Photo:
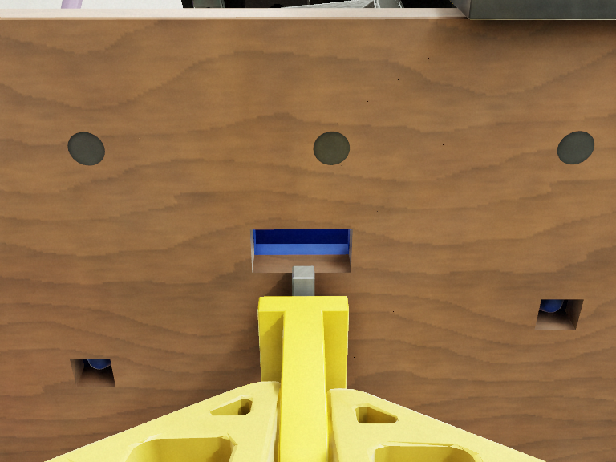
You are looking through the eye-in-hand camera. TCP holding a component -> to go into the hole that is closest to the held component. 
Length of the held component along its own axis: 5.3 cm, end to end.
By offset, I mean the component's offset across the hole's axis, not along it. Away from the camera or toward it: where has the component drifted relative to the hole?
Away from it

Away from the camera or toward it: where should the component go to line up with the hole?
Toward it

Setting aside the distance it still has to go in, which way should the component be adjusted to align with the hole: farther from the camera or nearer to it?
Nearer
